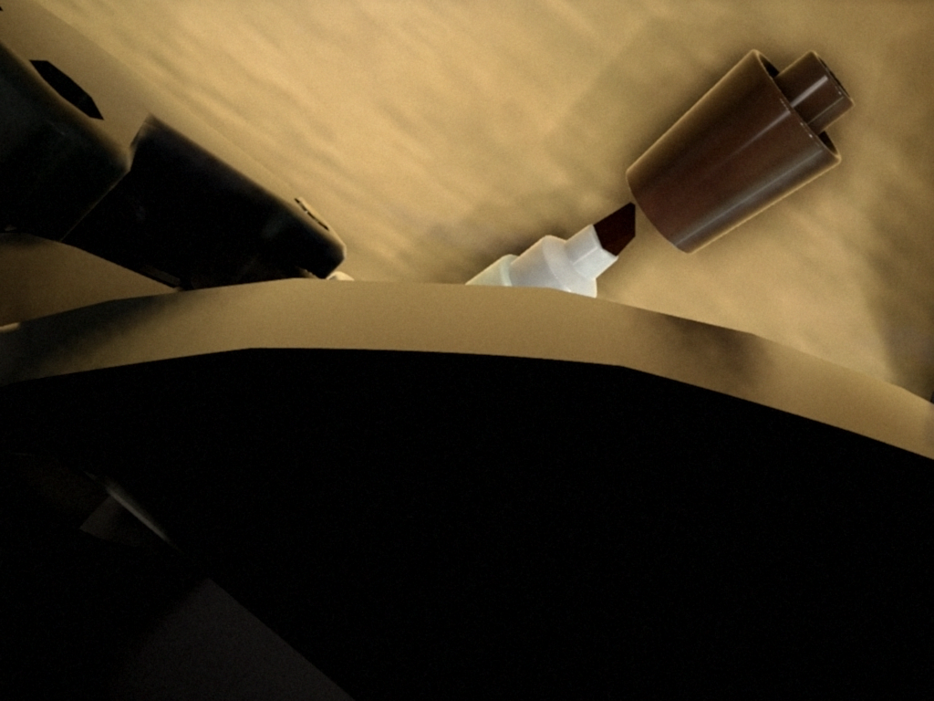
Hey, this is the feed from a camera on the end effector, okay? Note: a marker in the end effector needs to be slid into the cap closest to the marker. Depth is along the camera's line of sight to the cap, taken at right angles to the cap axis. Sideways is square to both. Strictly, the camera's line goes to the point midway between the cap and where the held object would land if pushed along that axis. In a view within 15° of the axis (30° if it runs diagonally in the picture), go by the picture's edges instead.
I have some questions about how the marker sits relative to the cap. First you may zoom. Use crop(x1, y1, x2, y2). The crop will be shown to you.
crop(480, 100, 690, 310)
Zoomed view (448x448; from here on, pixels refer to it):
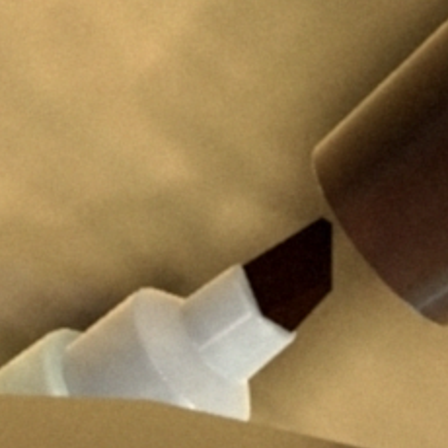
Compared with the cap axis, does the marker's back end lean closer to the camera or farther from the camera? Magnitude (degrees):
0 degrees
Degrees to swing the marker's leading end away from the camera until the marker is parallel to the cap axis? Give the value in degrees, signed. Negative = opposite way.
0
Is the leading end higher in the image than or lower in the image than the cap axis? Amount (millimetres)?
higher, 2.0 mm
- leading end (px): (336, 238)
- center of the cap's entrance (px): (385, 237)
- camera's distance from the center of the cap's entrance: 13.9 cm
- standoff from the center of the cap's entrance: 2.8 mm
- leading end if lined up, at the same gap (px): (352, 262)
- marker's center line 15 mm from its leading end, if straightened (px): (174, 365)
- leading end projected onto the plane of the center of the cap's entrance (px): (368, 213)
